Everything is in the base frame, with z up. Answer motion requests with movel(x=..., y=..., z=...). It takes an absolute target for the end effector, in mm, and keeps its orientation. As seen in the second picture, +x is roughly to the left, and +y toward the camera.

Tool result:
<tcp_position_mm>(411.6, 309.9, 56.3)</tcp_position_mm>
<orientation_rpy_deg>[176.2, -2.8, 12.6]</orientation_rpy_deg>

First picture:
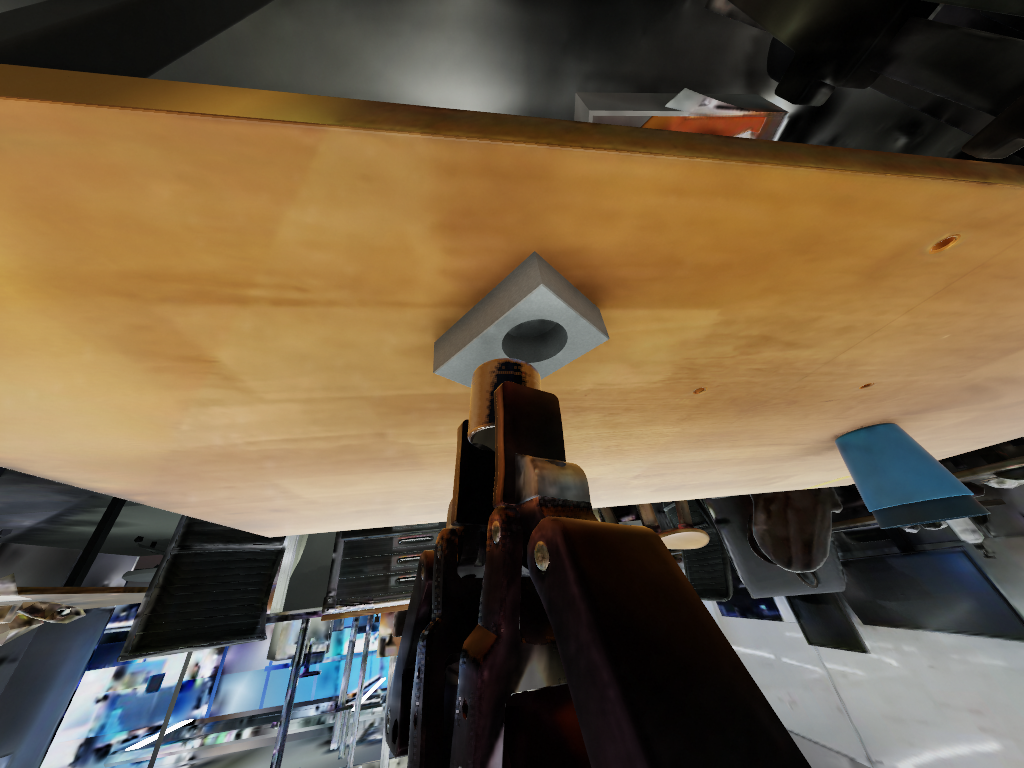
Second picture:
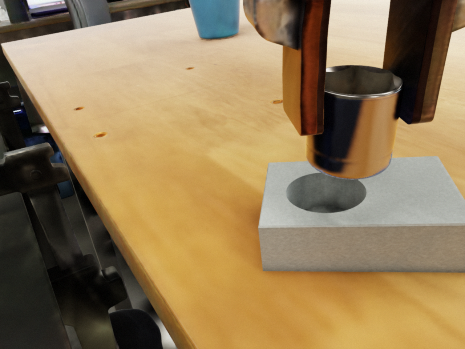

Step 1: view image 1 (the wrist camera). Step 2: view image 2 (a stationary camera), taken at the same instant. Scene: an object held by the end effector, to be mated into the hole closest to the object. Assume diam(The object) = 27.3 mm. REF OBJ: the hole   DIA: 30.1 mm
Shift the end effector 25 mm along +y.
movel(x=411.6, y=334.9, z=56.3)

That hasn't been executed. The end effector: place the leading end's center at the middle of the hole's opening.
movel(x=417.3, y=295.2, z=36.1)
